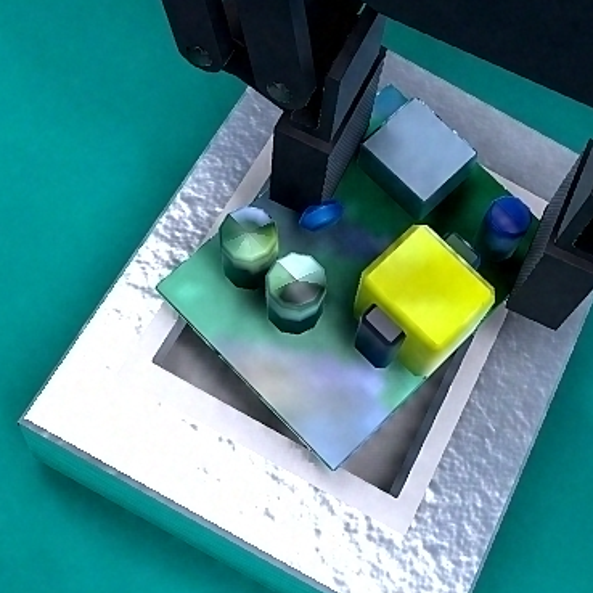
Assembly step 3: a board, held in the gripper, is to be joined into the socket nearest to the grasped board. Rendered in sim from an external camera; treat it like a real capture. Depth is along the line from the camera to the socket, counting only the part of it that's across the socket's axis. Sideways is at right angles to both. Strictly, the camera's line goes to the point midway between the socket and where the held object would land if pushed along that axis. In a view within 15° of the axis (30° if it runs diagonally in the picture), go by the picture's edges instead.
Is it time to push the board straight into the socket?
No. Swing the board's upper end 5 deg right and 7 deg away from the camera, pivoting on its lower end. Twist it 18 deg counterclockwise, as seen from its upper end. Then push it straight in.

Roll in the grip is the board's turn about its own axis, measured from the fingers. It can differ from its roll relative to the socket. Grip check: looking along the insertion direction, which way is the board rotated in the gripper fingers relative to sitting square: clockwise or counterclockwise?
Clockwise

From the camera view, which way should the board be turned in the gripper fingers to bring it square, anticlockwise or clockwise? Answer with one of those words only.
anticlockwise

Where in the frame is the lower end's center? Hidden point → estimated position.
(363, 266)

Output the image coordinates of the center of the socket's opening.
(354, 283)

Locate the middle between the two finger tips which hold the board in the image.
(435, 209)

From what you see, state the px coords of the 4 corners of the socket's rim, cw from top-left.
(318, 99), (530, 216), (397, 499), (150, 361)

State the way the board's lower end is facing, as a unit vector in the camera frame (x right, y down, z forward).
[-0.08, 0.33, 0.94]

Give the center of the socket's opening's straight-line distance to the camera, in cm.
14.9 cm

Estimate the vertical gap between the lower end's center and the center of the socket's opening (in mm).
6.8 mm

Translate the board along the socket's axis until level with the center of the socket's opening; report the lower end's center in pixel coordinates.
(353, 283)

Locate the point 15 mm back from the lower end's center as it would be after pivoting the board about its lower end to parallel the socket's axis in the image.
(387, 223)
